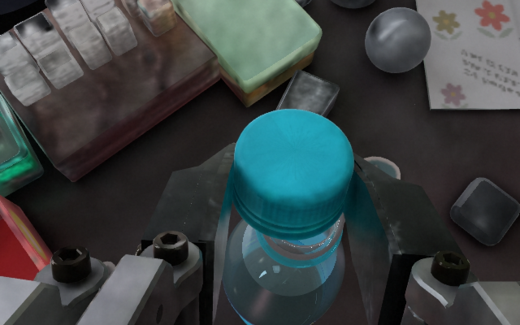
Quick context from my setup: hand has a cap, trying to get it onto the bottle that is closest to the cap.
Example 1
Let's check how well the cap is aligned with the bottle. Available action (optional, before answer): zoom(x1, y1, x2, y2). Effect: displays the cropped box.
zoom(200, 120, 380, 300)
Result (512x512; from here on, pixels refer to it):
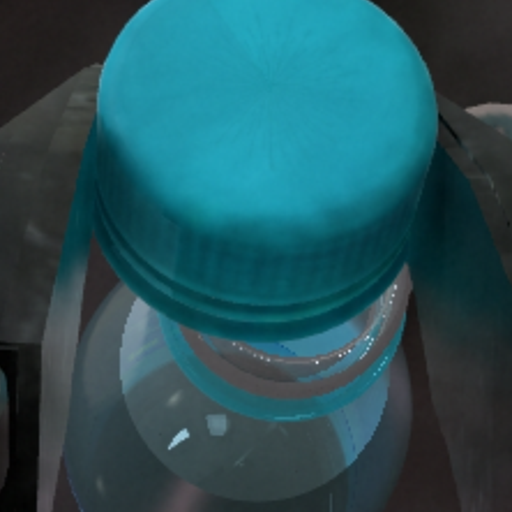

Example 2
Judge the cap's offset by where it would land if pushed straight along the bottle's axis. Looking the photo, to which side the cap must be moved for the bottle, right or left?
Right

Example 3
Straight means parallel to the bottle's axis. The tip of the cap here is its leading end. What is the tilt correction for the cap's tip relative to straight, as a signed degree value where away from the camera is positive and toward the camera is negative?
+14°

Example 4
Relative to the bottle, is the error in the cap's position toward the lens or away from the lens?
Away from the lens

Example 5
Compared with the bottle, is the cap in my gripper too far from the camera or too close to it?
It's too far from the camera.

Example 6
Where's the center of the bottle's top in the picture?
x=293, y=259

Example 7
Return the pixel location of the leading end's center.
x=252, y=192

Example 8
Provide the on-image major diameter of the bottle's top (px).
230 px

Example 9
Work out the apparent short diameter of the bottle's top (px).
218 px

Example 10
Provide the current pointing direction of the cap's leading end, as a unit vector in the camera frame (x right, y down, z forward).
[-0.04, 0.57, 0.82]

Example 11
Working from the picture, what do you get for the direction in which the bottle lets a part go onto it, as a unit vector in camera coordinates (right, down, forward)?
[-0.01, 0.36, 0.93]

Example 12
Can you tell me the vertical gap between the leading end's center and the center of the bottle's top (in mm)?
14 mm

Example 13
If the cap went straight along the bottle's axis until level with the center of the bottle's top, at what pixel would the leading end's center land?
x=243, y=231
